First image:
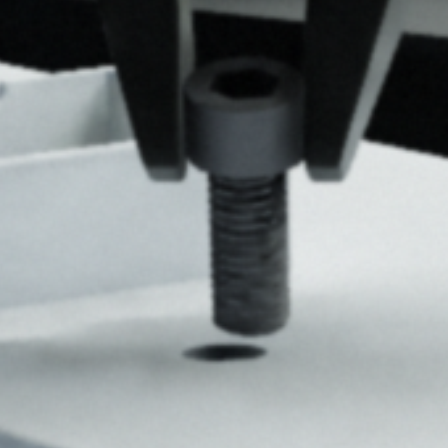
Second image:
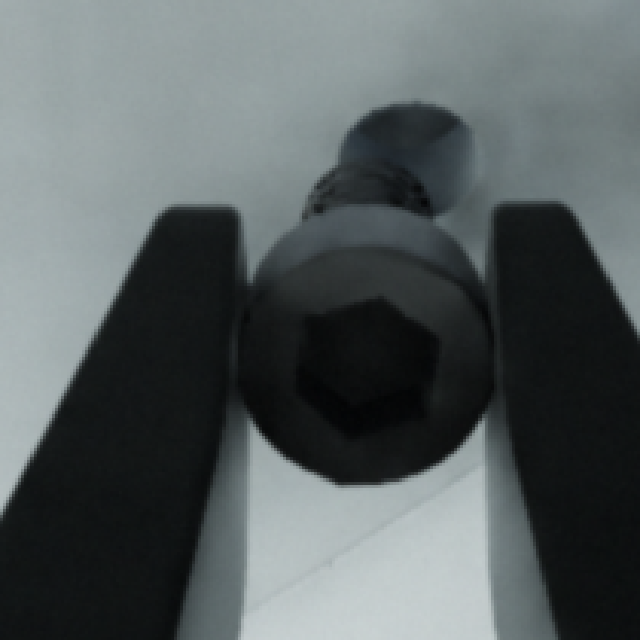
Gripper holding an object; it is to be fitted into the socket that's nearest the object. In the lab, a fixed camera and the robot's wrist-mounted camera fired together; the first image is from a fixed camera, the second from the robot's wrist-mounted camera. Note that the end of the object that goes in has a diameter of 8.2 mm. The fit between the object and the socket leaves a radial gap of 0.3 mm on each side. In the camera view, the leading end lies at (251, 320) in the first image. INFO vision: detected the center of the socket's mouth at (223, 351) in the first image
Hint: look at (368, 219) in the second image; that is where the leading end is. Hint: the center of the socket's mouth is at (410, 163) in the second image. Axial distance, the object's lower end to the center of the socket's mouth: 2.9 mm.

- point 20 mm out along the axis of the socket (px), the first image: (220, 164)
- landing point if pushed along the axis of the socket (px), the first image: (251, 347)
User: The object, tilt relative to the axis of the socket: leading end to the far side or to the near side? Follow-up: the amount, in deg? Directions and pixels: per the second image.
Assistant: far side, 18°
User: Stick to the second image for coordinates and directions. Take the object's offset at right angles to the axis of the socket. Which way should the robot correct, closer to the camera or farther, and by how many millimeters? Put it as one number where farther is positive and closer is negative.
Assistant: -2 mm
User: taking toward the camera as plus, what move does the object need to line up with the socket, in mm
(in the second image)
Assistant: +2 mm
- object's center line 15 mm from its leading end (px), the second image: (367, 289)
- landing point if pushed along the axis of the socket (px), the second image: (367, 194)
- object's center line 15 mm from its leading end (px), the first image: (247, 194)
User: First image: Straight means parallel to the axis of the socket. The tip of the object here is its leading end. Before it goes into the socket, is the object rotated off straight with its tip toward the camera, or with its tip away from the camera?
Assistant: It's rotated with its tip away from the camera.
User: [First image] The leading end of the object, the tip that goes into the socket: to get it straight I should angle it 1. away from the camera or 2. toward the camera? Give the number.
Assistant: 2
